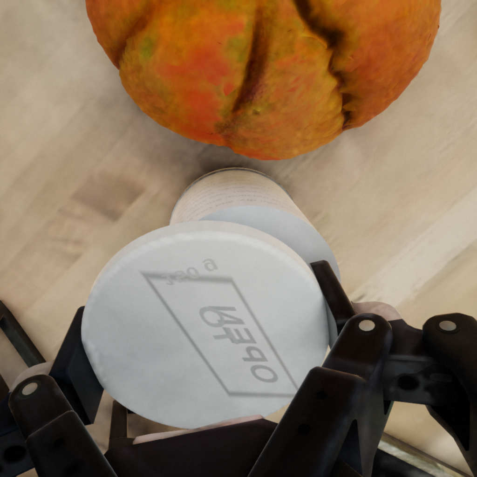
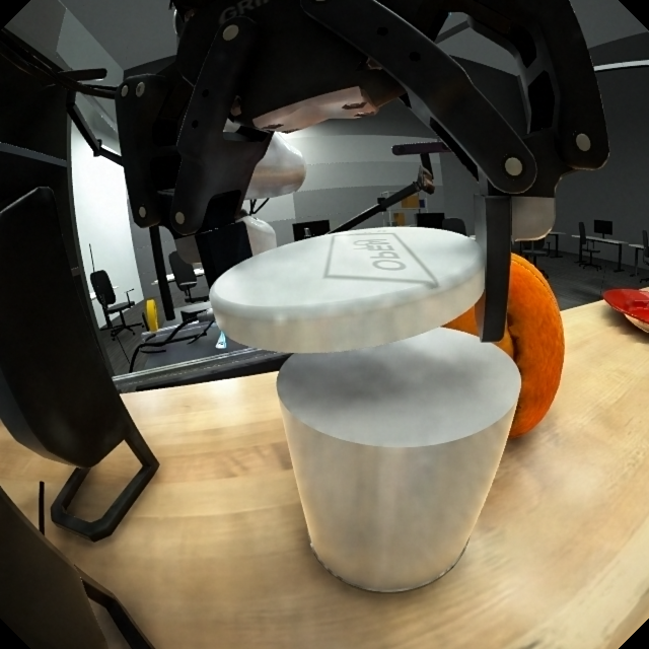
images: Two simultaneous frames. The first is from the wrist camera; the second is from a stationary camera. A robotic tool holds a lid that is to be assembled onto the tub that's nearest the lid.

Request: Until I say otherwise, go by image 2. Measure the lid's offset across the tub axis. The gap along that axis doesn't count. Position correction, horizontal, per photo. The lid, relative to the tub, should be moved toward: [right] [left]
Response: Right
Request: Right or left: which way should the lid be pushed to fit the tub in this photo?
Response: It should be pushed to the right.
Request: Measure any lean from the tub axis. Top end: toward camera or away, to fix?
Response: away
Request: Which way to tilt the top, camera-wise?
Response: Away from the camera.
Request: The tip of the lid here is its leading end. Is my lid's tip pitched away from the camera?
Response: Yes.
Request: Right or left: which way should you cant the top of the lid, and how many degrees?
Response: Right, 4 degrees
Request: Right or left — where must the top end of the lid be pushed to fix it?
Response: It must be pushed to the right.
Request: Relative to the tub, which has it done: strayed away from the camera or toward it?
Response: away
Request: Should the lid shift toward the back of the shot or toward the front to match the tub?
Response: Toward the front
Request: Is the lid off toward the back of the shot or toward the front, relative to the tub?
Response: Toward the back
